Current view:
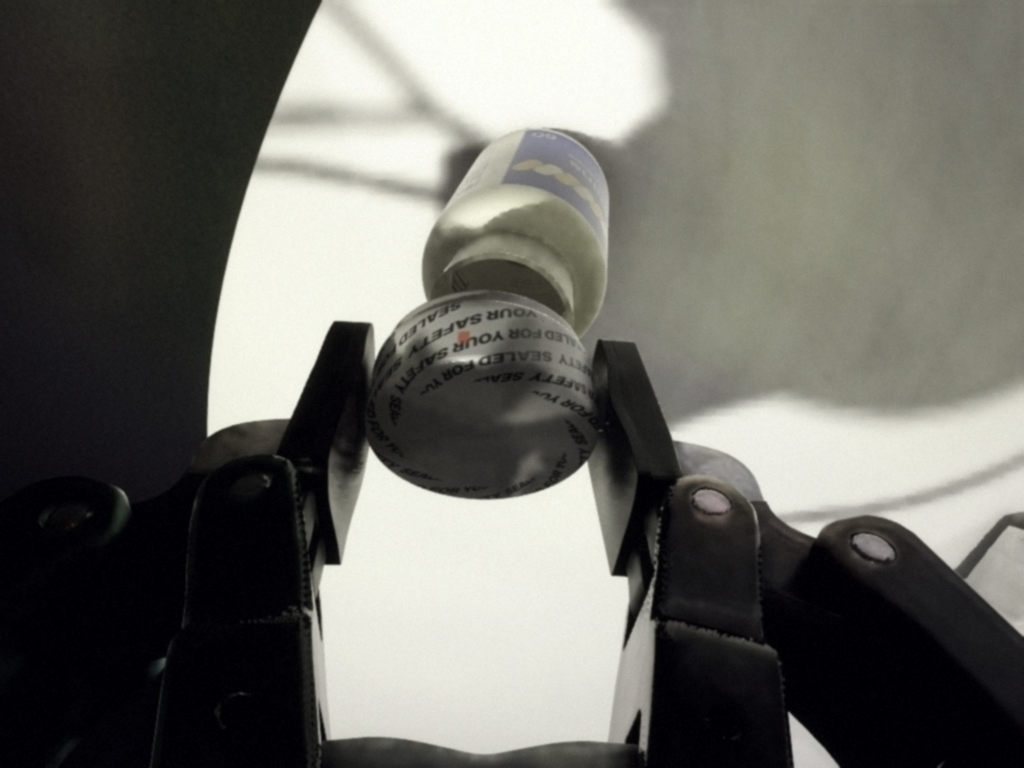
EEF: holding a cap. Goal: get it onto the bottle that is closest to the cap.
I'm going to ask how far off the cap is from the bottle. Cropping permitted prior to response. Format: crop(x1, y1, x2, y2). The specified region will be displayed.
crop(230, 160, 670, 600)
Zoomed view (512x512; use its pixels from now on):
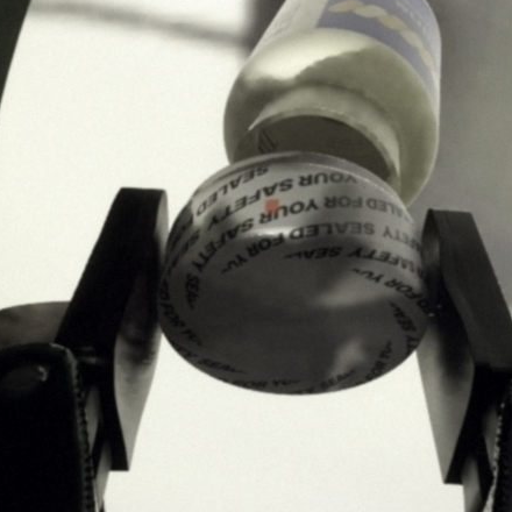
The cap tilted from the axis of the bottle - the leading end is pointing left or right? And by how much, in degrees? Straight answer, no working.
11° left
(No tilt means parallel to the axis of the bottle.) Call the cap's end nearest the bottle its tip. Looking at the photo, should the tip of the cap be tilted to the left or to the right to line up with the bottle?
To the right.
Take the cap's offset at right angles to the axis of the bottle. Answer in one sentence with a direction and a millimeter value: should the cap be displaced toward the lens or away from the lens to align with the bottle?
It should be displaced 4 mm away from the lens.
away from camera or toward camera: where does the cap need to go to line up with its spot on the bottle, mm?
away from camera, 4 mm
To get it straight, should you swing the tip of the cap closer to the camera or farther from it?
farther
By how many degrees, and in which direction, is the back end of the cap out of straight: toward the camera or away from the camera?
12°, away from the camera
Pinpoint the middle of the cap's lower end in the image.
[296, 238]
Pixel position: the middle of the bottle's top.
[313, 189]
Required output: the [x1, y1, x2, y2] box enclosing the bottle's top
[228, 109, 400, 261]
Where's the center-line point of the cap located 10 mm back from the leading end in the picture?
[294, 286]
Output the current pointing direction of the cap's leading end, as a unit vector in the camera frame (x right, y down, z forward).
[0.00, -0.75, 0.66]
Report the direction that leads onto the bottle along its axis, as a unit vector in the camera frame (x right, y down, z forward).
[0.13, -0.56, 0.82]
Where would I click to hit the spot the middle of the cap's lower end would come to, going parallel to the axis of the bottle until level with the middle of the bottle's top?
[316, 170]
